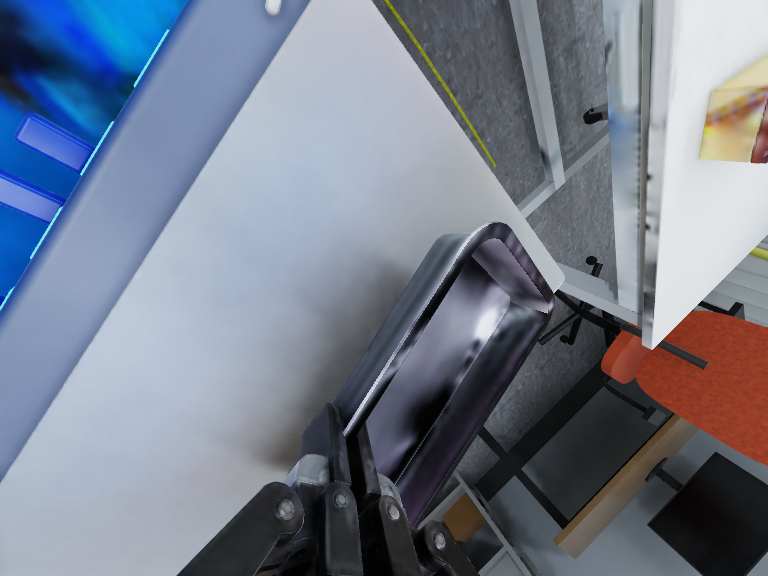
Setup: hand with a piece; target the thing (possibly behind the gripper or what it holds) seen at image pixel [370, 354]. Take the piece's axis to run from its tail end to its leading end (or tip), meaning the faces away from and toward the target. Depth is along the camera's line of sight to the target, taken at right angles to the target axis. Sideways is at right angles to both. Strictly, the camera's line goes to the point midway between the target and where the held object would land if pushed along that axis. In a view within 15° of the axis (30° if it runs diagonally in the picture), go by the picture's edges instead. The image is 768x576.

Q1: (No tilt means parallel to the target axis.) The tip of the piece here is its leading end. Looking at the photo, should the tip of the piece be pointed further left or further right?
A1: It should be pointed further right.
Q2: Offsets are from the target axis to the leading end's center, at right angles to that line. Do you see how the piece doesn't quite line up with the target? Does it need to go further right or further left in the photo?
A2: It needs to go further right.
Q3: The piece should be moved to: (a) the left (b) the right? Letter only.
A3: b
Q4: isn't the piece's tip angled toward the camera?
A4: yes
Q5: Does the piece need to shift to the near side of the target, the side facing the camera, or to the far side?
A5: near
